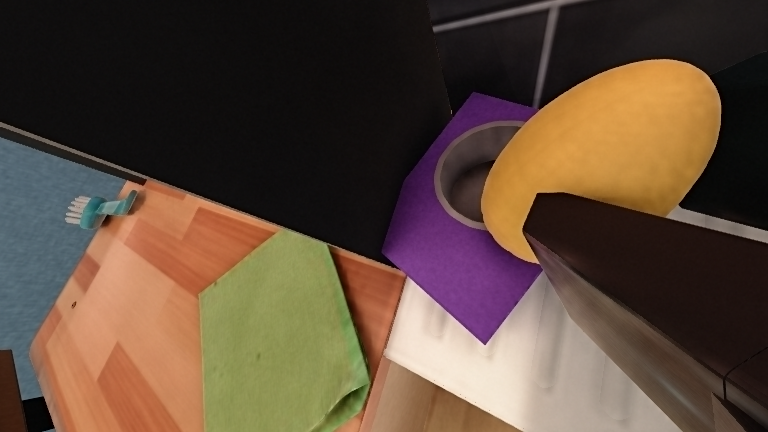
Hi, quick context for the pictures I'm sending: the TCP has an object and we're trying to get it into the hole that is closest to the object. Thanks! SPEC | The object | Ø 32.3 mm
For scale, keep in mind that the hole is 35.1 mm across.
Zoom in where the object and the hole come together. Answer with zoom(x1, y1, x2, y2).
zoom(338, 0, 768, 430)
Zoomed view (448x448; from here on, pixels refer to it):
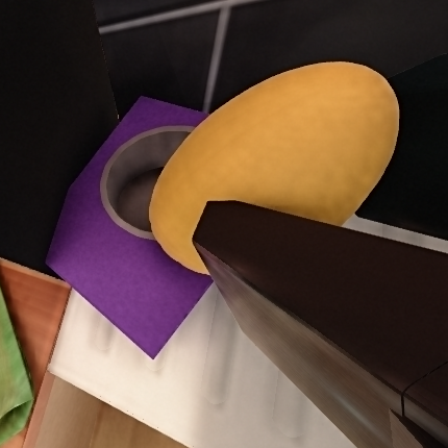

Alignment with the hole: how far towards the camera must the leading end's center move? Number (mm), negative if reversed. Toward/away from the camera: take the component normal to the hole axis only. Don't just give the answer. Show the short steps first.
Leading end at (216, 213), hole at (163, 179)
Gap along the axis ≈ 3.4 mm
Pushed straight in, it lands at (214, 218)
Its miss has a component of 34.1 px towards the camera
Scale that way ≈ 3.18 px/mm
Offset = 34.1 / 3.18 = 10.7 mm
Answer: -10.7

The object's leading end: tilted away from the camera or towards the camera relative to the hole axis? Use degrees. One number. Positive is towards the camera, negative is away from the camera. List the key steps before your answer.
Leading end at (216, 213)
30 mm back along its center line: (278, 148)
If it were straight, that would be at (252, 142)
The difference has a component of 5.2 px towards the camera
At about 5.74 px/mm, that's 5.2 / 5.74 = 0.9 mm
Its top leans asin(0.9 / 30) = 2° that way, so its leading end points away from the camera
Answer: -2

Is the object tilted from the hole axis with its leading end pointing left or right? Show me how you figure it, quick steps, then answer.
Leading end at (216, 213)
30 mm back along its center line: (278, 148)
If it were straight, that would be at (252, 142)
The difference has a component of 27.0 px right
At about 8.55 px/mm, that's 27.0 / 8.55 = 3.2 mm
Its top leans asin(3.2 / 30) = 6° that way, so its leading end points left
Answer: left

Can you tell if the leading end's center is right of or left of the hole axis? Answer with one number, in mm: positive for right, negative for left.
+14.5

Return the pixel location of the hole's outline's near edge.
(152, 232)

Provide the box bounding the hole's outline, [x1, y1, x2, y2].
[106, 131, 234, 233]

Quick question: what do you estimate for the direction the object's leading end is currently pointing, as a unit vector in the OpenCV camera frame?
[0.33, 0.28, 0.90]

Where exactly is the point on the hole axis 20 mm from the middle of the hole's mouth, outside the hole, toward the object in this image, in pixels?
(163, 138)

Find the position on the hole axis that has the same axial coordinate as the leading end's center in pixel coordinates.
(163, 173)
